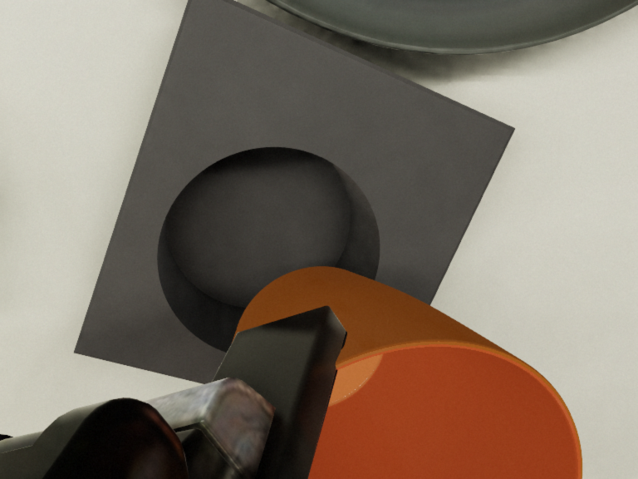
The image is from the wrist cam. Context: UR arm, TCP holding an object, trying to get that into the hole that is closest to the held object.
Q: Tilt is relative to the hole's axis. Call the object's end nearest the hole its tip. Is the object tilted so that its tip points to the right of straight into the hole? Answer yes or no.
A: no
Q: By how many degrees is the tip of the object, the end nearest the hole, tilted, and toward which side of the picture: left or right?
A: 2° to the left
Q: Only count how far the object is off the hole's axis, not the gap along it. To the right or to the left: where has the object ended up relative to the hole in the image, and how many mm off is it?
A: To the right, 3.4 mm
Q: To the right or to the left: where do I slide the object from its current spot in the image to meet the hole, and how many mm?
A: To the left, 3.4 mm
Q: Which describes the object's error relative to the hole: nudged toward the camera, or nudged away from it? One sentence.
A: It's nudged away from the camera.
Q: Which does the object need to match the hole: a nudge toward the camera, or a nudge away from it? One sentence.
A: It needs a nudge toward the camera.
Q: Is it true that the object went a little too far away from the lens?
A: Yes
